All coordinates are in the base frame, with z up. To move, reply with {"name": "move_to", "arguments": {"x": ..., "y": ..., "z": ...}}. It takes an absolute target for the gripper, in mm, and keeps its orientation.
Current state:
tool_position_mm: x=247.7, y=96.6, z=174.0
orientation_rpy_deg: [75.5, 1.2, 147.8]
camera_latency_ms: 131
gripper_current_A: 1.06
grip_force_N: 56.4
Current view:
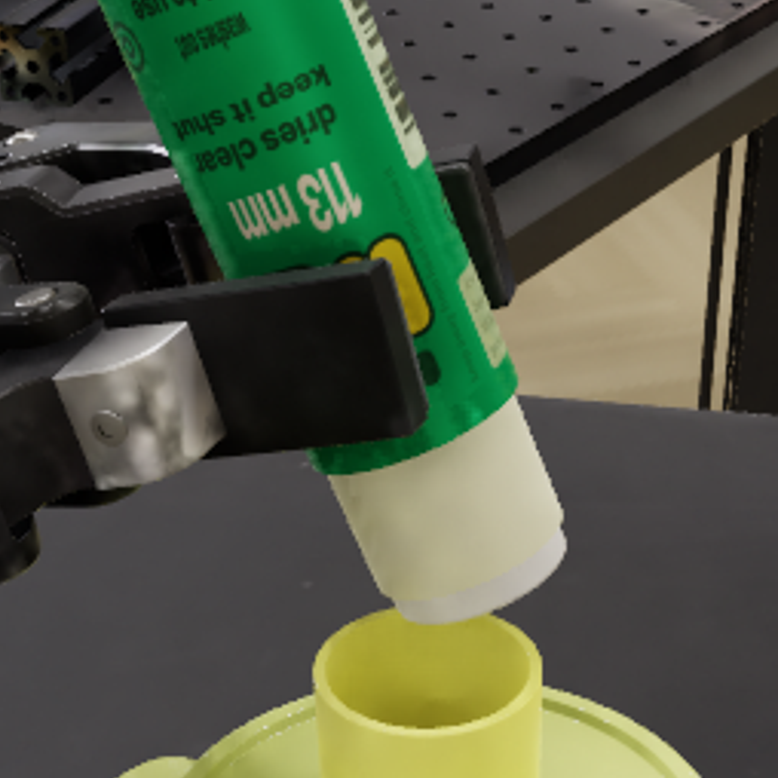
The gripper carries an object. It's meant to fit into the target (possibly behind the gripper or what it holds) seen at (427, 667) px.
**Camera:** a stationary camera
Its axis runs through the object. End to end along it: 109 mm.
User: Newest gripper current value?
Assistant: 1.06 A
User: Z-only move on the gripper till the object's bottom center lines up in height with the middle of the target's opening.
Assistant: {"name": "move_to", "arguments": {"x": 247.7, "y": 96.6, "z": 166.1}}
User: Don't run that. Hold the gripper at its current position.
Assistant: {"name": "move_to", "arguments": {"x": 247.7, "y": 96.6, "z": 174.0}}
